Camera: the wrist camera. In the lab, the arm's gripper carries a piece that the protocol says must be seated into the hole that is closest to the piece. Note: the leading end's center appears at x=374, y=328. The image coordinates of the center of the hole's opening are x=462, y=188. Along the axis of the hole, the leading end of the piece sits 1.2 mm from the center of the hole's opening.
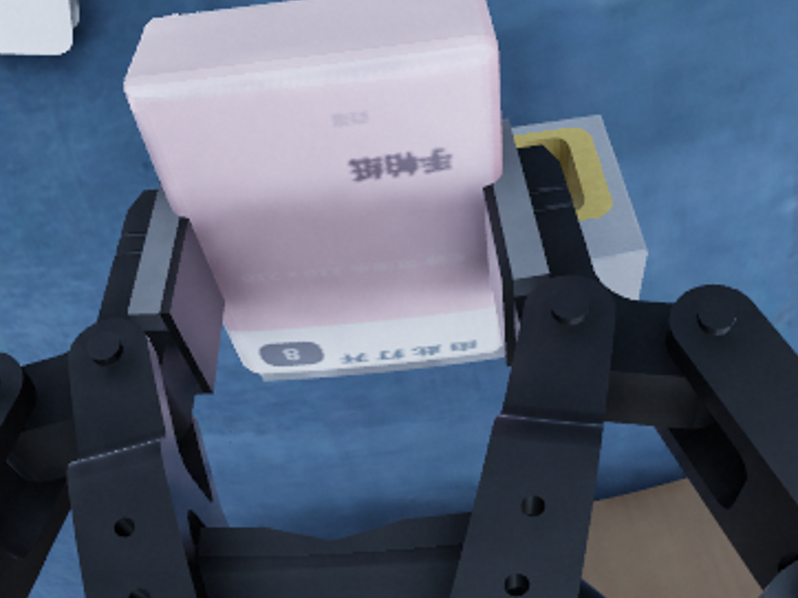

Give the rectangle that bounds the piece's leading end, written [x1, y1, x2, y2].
[250, 275, 504, 378]

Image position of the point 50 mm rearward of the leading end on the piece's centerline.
x=330, y=151

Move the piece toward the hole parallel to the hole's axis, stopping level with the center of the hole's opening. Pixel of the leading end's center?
x=375, y=331

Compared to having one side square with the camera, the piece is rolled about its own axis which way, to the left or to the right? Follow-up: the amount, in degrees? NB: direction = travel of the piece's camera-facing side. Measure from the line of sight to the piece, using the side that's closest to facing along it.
Left, 10°

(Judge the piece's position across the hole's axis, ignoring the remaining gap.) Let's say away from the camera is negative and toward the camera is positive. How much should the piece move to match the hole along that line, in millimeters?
-34.9 mm

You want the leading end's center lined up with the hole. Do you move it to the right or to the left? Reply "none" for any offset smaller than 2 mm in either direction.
Right

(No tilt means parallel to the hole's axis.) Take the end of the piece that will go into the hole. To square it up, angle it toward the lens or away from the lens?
Away from the lens

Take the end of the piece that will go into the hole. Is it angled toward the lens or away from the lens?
Toward the lens
